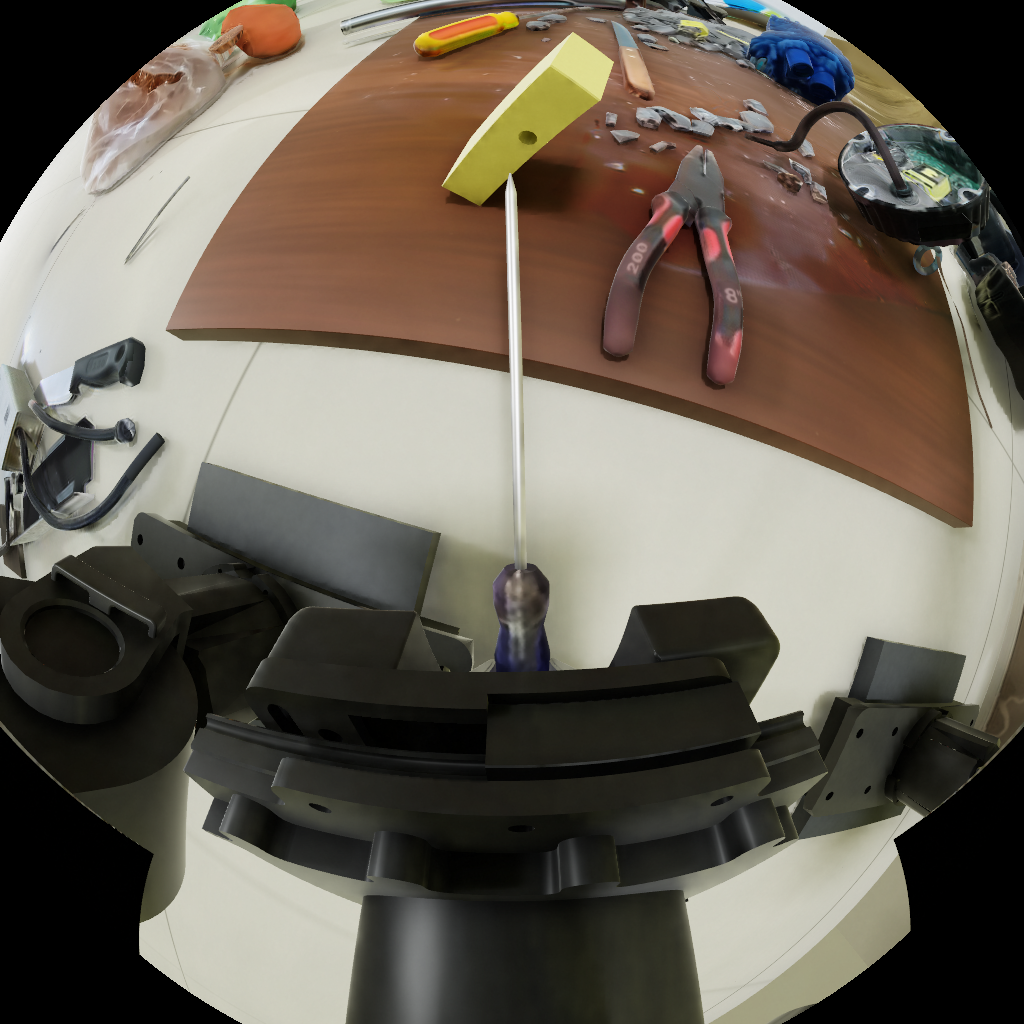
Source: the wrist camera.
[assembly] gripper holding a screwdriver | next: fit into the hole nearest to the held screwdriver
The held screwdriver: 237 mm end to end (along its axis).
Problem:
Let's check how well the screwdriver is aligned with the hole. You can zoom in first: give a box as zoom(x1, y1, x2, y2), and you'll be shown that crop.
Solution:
zoom(420, 80, 580, 240)
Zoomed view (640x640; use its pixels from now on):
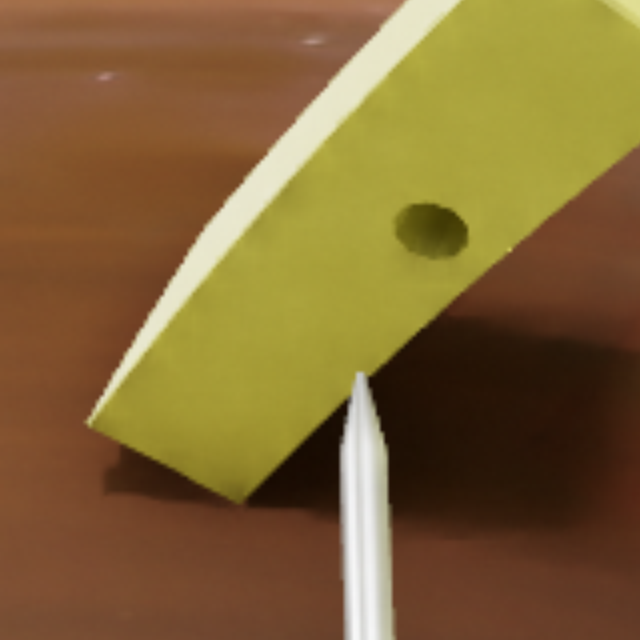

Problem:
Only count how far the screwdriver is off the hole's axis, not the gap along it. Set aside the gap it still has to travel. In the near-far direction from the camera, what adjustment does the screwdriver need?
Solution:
Move it farther from the camera.

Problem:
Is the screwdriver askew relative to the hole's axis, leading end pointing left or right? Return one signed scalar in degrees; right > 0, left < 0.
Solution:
-19

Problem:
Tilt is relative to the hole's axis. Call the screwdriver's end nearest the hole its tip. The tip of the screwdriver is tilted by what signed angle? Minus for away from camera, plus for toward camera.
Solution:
+9°
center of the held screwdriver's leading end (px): (360, 374)
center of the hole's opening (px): (431, 231)
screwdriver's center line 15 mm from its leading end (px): (364, 489)
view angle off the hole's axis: 35°
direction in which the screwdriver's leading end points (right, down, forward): [-0.03, -0.98, -0.19]
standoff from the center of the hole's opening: 31.5 mm
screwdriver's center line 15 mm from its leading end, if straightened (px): (318, 464)
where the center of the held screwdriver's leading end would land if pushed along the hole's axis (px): (436, 220)
